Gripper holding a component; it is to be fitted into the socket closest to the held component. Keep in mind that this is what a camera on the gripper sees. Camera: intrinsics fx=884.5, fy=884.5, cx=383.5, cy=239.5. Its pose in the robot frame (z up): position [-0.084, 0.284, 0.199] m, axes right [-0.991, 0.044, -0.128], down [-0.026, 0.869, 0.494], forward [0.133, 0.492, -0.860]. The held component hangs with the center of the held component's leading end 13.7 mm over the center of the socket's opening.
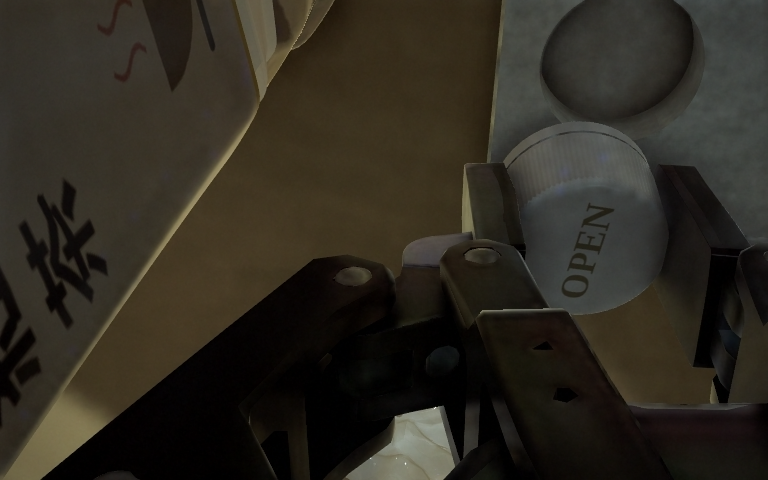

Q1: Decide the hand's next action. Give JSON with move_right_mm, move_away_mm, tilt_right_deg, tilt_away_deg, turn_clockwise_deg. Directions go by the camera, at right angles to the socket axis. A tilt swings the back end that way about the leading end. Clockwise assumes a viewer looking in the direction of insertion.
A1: {"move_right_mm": 14.1, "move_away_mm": -17.8, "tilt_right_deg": -4, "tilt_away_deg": -5, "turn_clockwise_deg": 0}
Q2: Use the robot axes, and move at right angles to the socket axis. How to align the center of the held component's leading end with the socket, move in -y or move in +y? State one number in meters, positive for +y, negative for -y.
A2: -0.0208
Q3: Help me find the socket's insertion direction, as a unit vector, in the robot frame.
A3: [0.00, 0.00, -1.00]
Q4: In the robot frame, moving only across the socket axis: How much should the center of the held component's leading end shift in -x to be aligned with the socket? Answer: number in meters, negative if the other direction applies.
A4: 0.0093
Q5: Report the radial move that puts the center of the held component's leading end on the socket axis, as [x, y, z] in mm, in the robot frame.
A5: [-9.3, -20.8, 0.0]
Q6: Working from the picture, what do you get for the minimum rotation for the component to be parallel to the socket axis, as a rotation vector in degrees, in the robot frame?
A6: [4, 5, 0]
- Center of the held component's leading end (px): (570, 192)
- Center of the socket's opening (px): (620, 68)
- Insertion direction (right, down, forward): [0.13, -0.49, 0.86]
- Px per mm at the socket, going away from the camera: 4.8
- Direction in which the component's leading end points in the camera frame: [0.04, -0.55, 0.84]
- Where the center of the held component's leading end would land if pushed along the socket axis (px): (567, 163)
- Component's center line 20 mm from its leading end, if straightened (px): (576, 242)
